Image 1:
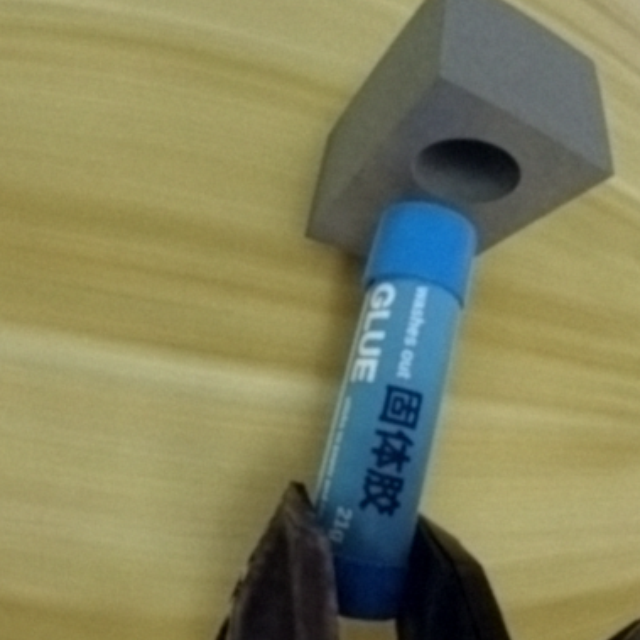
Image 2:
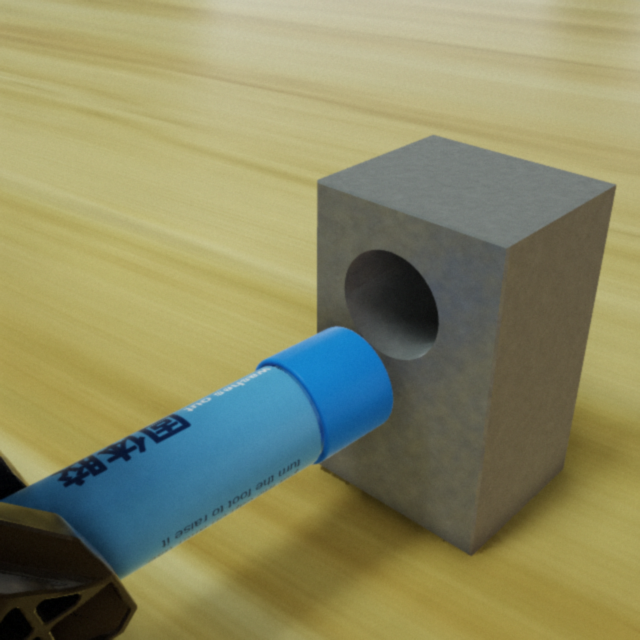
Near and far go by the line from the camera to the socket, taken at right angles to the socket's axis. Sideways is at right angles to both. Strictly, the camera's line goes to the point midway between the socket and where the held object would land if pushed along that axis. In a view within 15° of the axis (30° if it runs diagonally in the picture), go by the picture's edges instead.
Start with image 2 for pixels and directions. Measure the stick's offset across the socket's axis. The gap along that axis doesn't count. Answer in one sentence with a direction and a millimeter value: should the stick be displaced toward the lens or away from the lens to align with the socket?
It should be displaced 11.6 mm toward the lens.
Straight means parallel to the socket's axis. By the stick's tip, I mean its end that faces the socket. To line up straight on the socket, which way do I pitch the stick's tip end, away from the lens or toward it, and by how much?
Away from the lens, 6°
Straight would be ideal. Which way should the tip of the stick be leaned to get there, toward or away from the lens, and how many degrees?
Away from the lens, 6°
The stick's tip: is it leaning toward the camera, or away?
toward
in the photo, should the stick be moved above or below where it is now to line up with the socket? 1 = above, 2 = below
1
